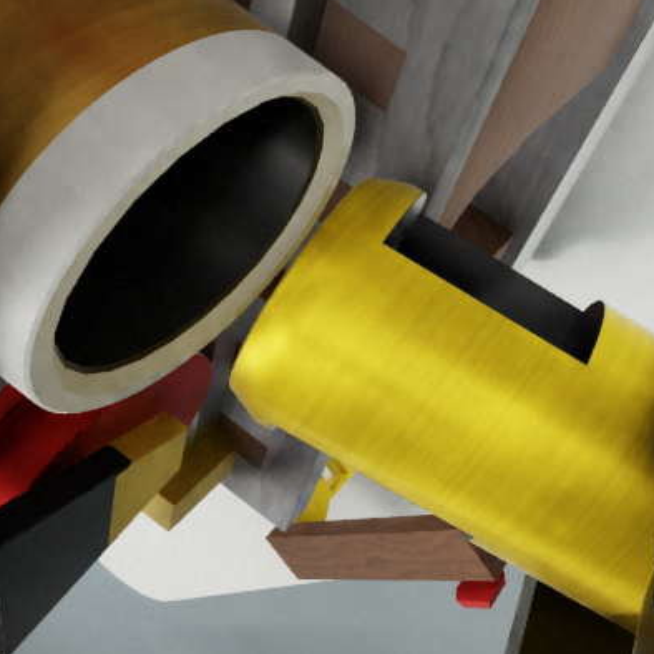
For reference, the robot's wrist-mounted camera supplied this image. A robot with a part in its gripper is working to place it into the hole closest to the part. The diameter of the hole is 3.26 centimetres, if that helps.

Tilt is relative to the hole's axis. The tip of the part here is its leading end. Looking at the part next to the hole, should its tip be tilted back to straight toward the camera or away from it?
Its tip should be tilted back away from the camera.

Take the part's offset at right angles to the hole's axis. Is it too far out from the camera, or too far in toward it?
Too far out from the camera, 15.0 mm.

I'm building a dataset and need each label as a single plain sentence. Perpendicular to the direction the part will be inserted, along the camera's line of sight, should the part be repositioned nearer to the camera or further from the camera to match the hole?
It should be repositioned nearer to the camera.
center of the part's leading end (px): [304, 279]
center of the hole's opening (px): [214, 243]
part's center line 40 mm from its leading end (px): [592, 448]
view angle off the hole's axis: 68 degrees
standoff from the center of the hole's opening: 5.1 mm
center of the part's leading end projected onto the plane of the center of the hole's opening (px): [270, 254]
